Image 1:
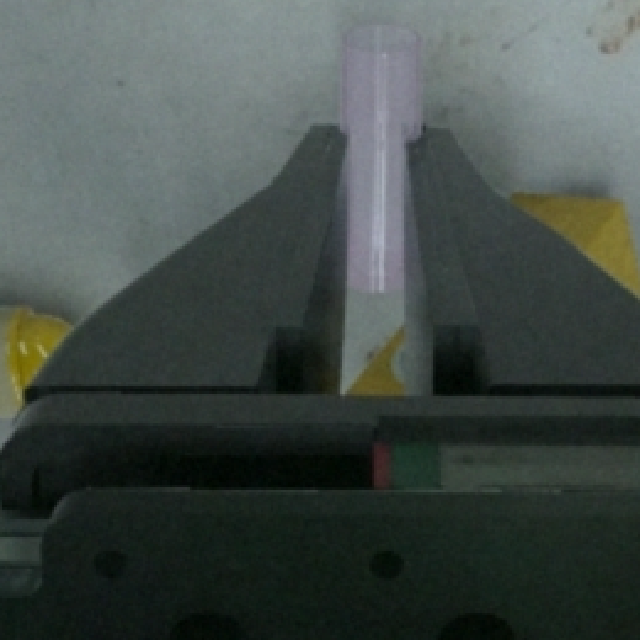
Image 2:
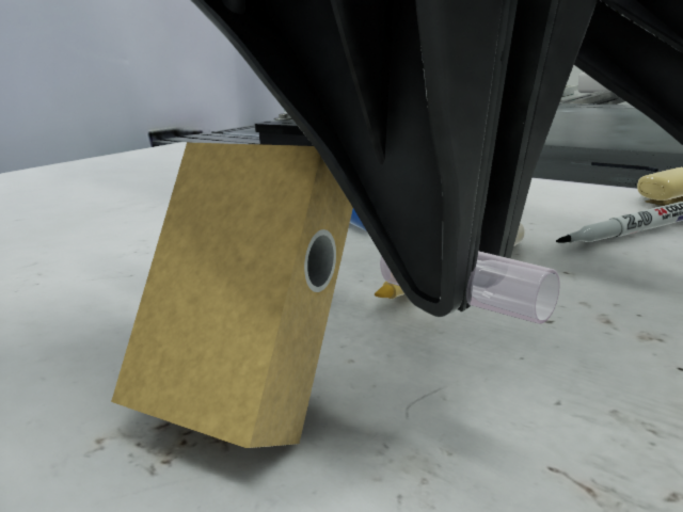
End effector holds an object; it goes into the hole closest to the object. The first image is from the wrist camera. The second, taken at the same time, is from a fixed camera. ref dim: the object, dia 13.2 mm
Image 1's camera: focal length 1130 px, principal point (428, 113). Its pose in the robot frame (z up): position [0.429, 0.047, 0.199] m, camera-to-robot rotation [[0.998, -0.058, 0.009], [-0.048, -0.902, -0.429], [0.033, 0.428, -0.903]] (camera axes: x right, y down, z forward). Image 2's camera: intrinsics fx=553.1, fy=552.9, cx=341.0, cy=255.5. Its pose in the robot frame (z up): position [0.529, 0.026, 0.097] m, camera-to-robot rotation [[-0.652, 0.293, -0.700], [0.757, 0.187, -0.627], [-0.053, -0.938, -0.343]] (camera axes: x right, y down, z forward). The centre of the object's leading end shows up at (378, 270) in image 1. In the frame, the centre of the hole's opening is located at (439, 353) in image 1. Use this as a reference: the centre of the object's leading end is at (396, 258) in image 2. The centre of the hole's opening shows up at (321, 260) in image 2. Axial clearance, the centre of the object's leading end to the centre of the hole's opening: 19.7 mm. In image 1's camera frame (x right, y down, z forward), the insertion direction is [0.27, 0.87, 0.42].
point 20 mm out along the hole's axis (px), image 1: (405, 256)
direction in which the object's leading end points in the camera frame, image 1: [-0.03, 0.90, 0.44]
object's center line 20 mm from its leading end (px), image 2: (464, 275)
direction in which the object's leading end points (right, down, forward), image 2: [-0.70, -0.20, 0.68]
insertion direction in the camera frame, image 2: [-0.88, -0.12, 0.45]
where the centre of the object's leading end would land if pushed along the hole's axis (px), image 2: (329, 249)
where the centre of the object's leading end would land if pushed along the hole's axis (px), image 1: (412, 366)
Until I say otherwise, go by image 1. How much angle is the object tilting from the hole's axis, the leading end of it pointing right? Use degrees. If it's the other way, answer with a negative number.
-16.9
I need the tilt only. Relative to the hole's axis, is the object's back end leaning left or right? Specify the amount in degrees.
right, 16.9°
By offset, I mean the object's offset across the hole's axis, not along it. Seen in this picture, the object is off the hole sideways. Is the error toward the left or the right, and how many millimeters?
Toward the left, 4.8 mm
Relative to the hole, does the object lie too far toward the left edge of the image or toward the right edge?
It lies too far toward the left edge.
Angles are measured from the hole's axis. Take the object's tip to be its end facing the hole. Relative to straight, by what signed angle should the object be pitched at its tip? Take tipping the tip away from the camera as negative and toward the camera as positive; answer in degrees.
+4.0°
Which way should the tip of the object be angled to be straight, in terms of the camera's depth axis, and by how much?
Toward the camera, 4.0°
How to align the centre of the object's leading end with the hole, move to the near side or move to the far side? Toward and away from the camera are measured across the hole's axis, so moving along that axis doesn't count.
far side
